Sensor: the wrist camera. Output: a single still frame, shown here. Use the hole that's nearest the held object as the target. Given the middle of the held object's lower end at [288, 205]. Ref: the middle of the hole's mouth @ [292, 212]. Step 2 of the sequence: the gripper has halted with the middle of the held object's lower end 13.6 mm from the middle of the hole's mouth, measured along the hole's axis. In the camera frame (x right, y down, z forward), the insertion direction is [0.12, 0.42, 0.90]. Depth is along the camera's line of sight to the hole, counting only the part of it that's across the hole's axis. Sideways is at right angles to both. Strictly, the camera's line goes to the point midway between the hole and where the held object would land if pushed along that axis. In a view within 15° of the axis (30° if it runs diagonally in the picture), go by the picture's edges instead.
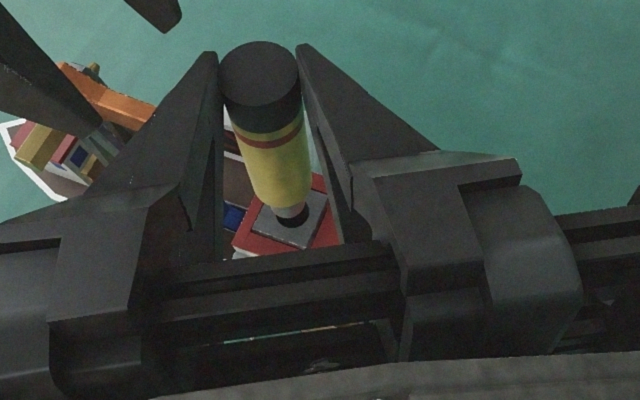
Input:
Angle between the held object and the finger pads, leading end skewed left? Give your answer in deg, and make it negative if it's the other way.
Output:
-2
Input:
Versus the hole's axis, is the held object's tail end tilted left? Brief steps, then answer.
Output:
Leading end at [288, 205]
50 mm back along its center line: [272, 138]
If it were straight, that would be at [260, 141]
The difference has a component of 12.4 px right
At about 3.11 px/mm, that's 12.4 / 3.11 = 4.0 mm
Its tail end leans asin(4.0 / 50) = 5° that way, so its leading end points left
=> No
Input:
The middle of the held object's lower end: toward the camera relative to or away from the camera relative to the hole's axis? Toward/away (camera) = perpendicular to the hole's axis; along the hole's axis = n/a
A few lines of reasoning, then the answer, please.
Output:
Leading end at [288, 205], hole at [292, 212]
Gap along the axis ≈ 13.6 mm
Pushed straight in, it lands at [293, 218]
Its miss has a component of 5.7 px toward the camera
Scale that way ≈ 2.1 px/mm
Offset = 5.7 / 2.1 = 2.7 mm
=> Toward
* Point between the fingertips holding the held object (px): [260, 74]
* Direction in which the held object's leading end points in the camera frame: [0.05, 0.44, 0.90]
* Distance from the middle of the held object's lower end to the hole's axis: 2.8 mm
